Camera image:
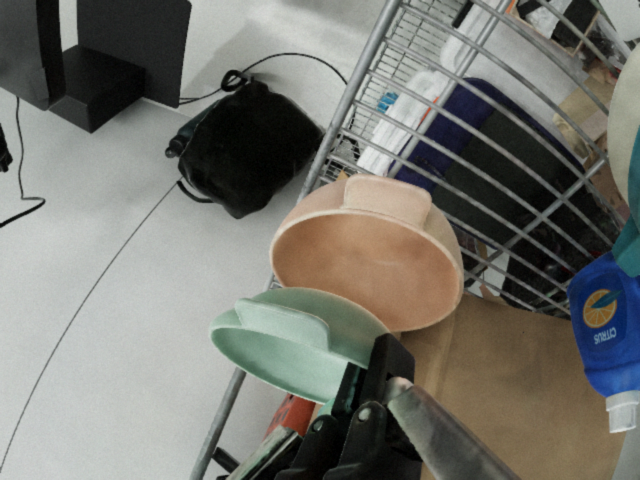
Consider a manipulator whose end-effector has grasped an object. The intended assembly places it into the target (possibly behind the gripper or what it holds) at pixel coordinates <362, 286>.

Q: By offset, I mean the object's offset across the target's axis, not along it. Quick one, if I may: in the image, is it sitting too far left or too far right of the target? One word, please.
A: left

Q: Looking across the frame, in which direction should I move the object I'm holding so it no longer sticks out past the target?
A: To the right.

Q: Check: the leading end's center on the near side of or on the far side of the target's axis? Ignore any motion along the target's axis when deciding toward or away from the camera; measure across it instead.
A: Far side

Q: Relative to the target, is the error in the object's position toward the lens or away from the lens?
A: Away from the lens

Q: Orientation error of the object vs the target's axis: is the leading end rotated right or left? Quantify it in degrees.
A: Right, 1.1 degrees

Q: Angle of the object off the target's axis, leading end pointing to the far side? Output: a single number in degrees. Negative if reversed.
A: 0.4
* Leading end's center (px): (325, 323)
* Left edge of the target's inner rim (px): (272, 259)
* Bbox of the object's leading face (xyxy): [265, 284, 389, 351]
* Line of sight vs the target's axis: 57.3 degrees
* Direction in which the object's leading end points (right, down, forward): [0.31, -0.72, 0.63]
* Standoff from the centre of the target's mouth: 22.0 mm
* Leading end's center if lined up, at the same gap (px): (354, 318)
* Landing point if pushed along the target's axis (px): (334, 294)
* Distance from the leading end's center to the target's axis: 23.8 mm
